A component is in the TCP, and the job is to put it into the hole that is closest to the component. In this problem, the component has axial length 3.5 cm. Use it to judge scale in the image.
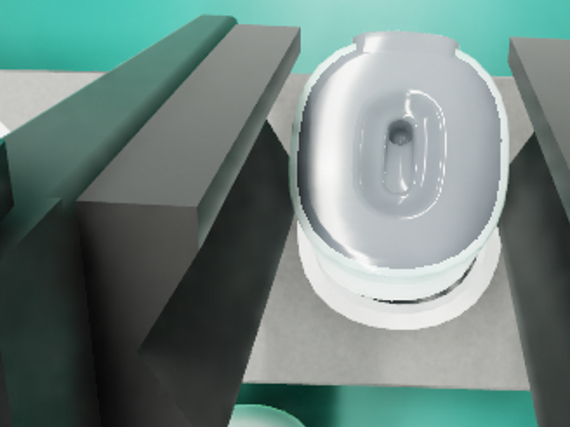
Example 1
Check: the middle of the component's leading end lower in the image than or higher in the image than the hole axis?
Higher

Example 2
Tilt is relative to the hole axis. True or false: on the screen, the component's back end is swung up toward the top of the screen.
True

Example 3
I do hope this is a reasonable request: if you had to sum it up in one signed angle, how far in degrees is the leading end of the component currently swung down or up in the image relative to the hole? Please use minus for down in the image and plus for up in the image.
-10°

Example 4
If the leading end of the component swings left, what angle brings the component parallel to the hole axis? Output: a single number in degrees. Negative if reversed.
-2
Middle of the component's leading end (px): [396, 204]
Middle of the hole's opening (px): [400, 217]
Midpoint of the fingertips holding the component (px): [400, 123]
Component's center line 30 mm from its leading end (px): [398, 162]
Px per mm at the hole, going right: 6.2
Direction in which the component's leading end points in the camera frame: [0.00, 0.15, 0.99]
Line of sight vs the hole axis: 2°

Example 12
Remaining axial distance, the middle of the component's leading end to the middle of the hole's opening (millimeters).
Unclear from nearly end-on: probably 0 to 11 mm. A look from the side would settle it.
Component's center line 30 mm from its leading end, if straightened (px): [388, 204]
